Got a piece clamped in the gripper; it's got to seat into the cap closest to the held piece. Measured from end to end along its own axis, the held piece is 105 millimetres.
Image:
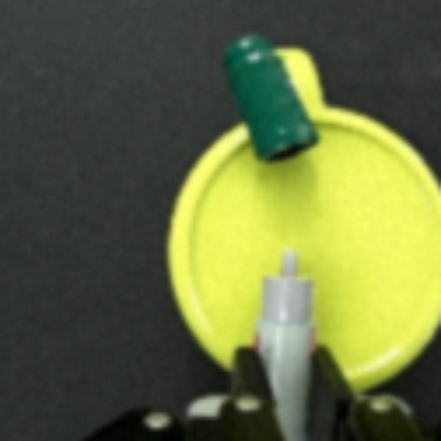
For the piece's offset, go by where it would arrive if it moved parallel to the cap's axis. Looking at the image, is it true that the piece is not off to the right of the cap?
Yes
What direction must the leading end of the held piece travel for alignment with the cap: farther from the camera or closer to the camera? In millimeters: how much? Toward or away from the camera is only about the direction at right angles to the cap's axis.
Unclear from this view: probably between 13 mm closer and 10 mm farther. A closer look or another angle would help.
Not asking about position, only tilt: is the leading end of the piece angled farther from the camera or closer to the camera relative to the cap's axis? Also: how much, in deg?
2.0° closer
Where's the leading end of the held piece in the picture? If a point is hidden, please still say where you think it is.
[290, 249]
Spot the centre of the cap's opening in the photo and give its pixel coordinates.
[289, 152]
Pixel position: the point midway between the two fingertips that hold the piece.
[277, 377]
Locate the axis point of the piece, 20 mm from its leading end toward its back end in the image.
[286, 325]
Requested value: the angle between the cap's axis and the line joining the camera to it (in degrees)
80.2
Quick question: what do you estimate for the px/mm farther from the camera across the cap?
0.6
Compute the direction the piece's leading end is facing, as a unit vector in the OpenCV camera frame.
[0.03, -0.99, -0.13]
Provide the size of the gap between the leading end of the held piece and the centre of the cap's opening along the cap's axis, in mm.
25
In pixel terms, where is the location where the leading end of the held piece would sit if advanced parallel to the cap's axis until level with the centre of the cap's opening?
[256, 161]
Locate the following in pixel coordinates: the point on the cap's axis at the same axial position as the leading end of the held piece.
[322, 237]
